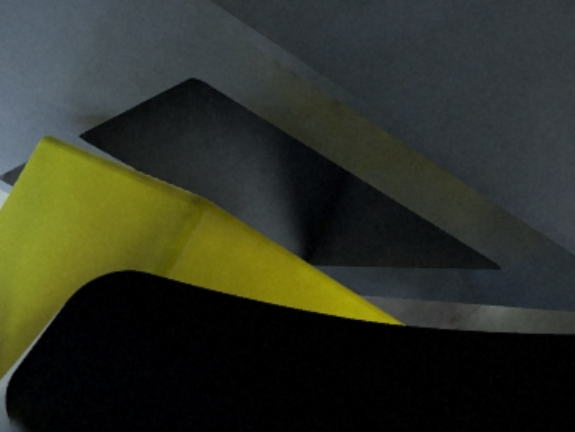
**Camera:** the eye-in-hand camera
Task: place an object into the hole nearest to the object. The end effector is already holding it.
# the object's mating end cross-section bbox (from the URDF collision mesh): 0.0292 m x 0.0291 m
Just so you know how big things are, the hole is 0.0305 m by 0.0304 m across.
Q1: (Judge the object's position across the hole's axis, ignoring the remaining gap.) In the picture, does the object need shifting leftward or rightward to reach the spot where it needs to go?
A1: It needs shifting rightward.
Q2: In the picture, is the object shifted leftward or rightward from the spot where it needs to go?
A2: It's shifted leftward.
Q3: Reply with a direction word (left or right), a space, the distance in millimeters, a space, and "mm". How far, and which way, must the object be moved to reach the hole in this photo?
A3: right 1.6 mm
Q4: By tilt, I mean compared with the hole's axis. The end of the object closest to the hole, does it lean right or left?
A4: It leans right.
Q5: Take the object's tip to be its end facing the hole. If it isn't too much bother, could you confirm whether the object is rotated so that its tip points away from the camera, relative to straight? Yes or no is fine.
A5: No
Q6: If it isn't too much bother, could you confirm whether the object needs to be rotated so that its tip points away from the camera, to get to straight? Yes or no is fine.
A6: Yes
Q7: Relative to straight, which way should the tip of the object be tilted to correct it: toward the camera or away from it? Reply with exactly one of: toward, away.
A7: away
